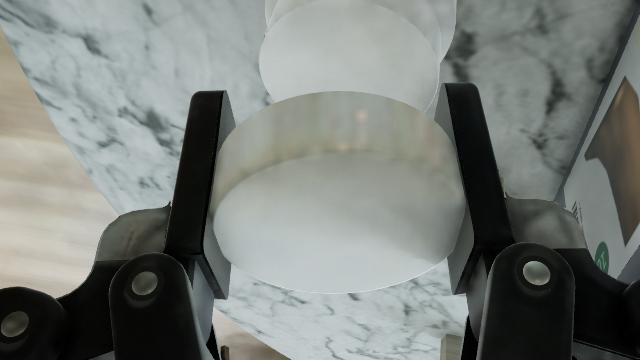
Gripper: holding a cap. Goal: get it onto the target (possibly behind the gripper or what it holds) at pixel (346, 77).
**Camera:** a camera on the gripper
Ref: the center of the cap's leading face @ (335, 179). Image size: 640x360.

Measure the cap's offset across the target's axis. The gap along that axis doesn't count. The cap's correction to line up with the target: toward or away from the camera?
Toward
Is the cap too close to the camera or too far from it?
Too far
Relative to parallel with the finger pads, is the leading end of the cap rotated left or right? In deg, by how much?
0 deg
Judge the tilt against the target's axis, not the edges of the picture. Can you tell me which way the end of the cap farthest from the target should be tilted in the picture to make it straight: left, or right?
Left
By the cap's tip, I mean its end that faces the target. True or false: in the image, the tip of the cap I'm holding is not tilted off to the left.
False
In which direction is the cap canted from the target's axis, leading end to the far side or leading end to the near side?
Far side
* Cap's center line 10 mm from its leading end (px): (337, 222)
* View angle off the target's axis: 42 deg
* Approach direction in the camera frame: [0.17, -0.78, 0.61]
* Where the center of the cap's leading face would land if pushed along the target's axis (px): (354, 83)
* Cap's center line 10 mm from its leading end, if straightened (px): (327, 221)
